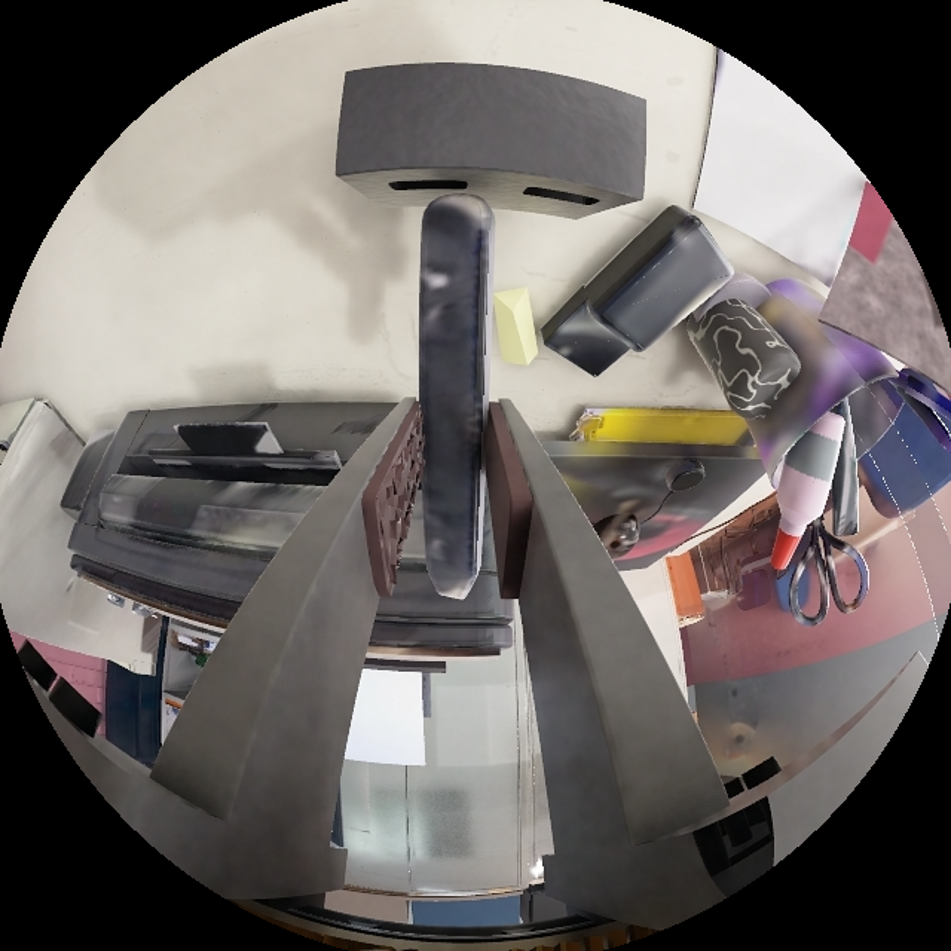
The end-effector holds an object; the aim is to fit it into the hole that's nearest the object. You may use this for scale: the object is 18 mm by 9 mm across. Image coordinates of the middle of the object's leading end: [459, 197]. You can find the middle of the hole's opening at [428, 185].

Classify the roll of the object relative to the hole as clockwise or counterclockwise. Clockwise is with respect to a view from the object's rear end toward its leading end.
Counterclockwise
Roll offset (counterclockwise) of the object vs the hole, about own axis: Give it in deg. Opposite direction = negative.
17
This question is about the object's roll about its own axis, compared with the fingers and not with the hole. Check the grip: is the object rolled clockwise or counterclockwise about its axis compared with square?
Counterclockwise
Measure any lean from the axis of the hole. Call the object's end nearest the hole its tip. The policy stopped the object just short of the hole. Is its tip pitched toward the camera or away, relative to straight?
Its tip is pitched away from the camera.
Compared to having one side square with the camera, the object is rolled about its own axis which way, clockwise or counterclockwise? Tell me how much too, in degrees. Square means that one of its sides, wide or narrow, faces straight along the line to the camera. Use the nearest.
Counterclockwise, 17 degrees
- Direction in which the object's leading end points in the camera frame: [0.03, -0.91, -0.42]
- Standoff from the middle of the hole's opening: 3.0 mm
